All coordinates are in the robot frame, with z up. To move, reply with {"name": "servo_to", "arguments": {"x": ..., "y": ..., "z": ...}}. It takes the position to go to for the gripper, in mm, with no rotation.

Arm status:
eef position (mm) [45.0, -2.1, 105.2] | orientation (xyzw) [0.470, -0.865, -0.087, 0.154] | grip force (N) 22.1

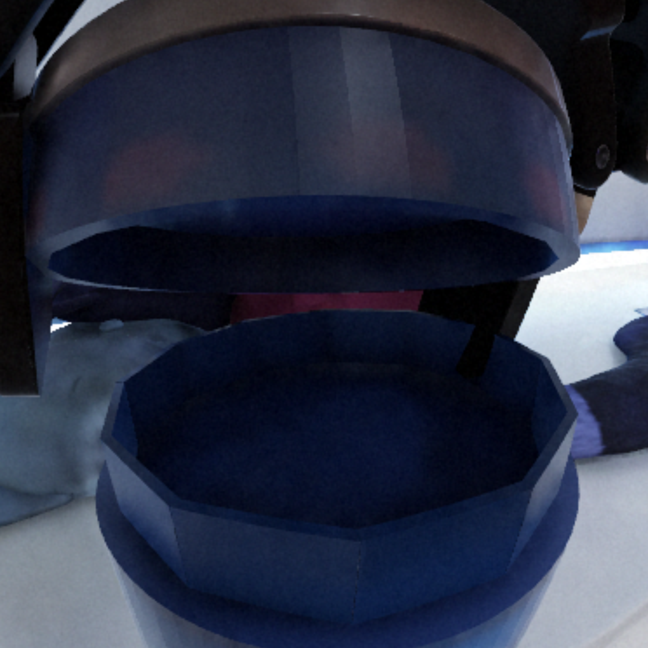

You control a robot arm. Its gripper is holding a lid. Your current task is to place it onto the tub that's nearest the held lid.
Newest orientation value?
[0.470, -0.865, -0.087, 0.154]

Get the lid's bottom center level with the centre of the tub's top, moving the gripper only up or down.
{"name": "servo_to", "arguments": {"x": 45.0, "y": -2.1, "z": 91.6}}
